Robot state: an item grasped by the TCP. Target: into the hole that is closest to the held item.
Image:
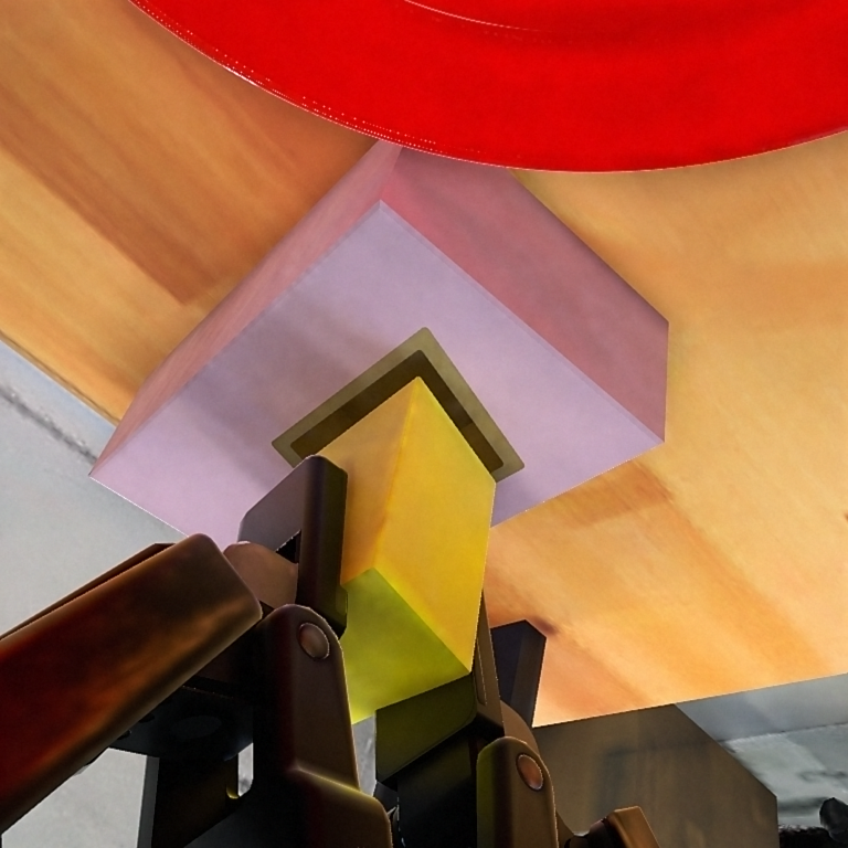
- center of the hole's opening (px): (394, 454)
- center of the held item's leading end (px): (390, 477)
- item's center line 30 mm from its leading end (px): (358, 612)
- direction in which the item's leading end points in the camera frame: [0.15, -0.70, 0.70]
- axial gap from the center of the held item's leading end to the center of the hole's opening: 5.0 mm
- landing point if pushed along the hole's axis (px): (396, 457)

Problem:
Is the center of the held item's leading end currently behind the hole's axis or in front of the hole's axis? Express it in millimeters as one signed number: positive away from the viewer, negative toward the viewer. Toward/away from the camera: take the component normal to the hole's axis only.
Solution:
0.6

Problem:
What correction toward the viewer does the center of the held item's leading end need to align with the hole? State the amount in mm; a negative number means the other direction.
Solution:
0.6

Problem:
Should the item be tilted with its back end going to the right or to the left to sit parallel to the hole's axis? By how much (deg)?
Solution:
left, 2°

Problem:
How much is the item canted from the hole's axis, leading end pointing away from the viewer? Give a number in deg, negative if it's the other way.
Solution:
3

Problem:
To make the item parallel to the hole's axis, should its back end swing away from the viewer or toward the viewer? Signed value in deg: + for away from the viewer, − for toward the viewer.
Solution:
3
